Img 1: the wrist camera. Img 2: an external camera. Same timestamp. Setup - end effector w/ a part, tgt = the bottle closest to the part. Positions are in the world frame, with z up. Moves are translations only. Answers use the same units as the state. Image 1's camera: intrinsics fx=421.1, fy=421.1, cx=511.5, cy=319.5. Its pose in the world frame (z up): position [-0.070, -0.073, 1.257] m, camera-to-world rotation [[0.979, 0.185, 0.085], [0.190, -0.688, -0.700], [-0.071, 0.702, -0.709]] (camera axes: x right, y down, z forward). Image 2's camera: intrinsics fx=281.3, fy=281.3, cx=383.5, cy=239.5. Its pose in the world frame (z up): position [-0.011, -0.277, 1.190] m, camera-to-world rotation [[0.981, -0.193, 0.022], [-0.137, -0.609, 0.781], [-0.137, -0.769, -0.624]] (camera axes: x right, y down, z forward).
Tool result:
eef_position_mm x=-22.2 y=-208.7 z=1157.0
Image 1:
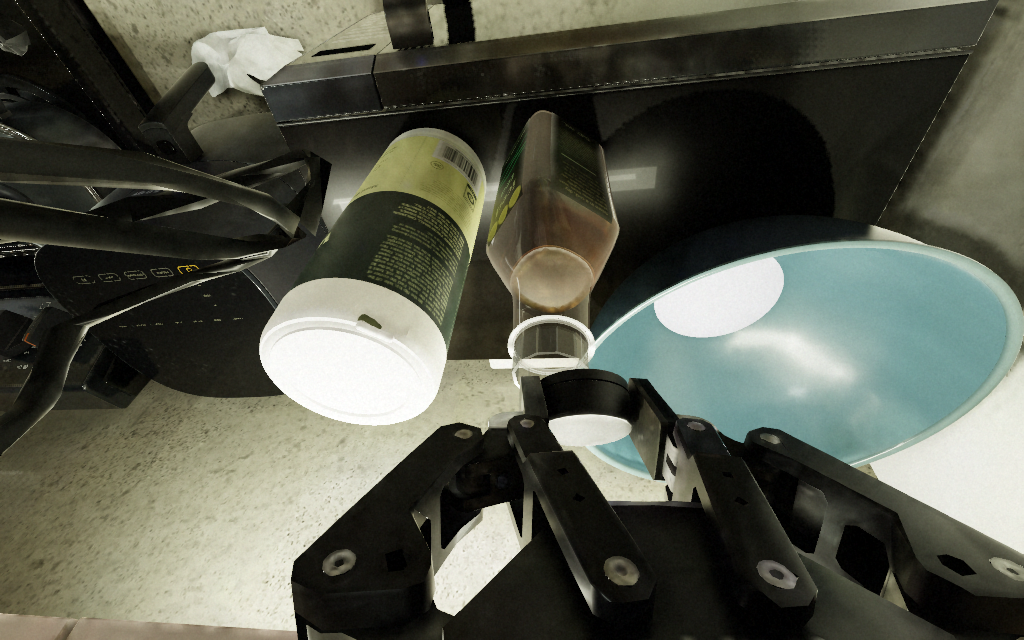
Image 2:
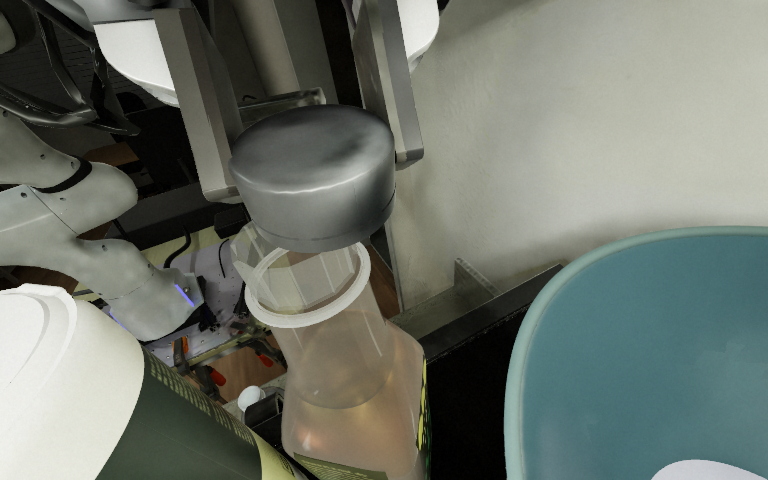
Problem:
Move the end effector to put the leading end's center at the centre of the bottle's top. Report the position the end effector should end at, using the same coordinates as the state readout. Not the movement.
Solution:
x=-33.9 y=-211.3 z=1151.2
